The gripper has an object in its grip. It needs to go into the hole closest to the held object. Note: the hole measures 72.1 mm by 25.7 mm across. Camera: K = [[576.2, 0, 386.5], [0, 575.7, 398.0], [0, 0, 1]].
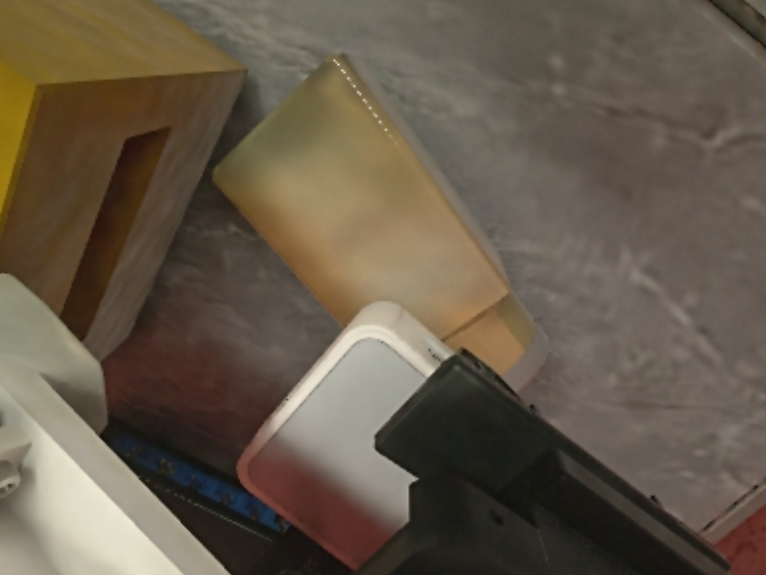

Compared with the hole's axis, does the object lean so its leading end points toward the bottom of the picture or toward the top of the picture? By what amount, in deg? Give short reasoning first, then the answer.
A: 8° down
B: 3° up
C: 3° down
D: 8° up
Leading end at [300, 383]
20 mm back along its center line: [352, 425]
If it were straight, that would be at [357, 417]
The difference has a component of 9.5 px toward the bottom of the picture
At about 3.34 px/mm, that's 9.5 / 3.34 = 2.8 mm
Its back end leans asin(2.8 / 20) = 8° that way, so its leading end points toward the top of the picture
=> D
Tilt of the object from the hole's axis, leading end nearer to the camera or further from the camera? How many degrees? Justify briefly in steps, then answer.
If it were straight, the object would be seen about 95° from end-on
It's seen about 93° from end-on
Its back end leans 95 - 93 = 2° nearer to the camera, so its leading end points further from the camera
=> further, 2°
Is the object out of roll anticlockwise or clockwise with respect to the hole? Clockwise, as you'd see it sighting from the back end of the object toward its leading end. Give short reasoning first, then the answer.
Across its leading end, its midline runs from [245, 447] to [364, 309]
Matched to the hole, that would run from [246, 446] to [363, 310]
So it's rolled about 2° clockwise
=> clockwise
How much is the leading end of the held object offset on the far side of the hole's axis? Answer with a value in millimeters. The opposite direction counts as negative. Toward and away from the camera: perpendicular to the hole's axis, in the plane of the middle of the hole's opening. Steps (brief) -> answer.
Leading end at [300, 383], hole at [102, 256]
Gap along the axis ≈ 61.4 mm
Pushed straight in, it lands at [101, 266]
Its miss has a component of 4.9 px further from the camera
Scale that way ≈ 1.15 px/mm
Offset = 4.9 / 1.15 = 4.3 mm
=> 4.3
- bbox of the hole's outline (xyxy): [36, 125, 173, 378]
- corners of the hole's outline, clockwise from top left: [126, 137], [173, 125], [86, 338], [36, 378]
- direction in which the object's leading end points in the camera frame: [-0.76, -0.62, -0.18]
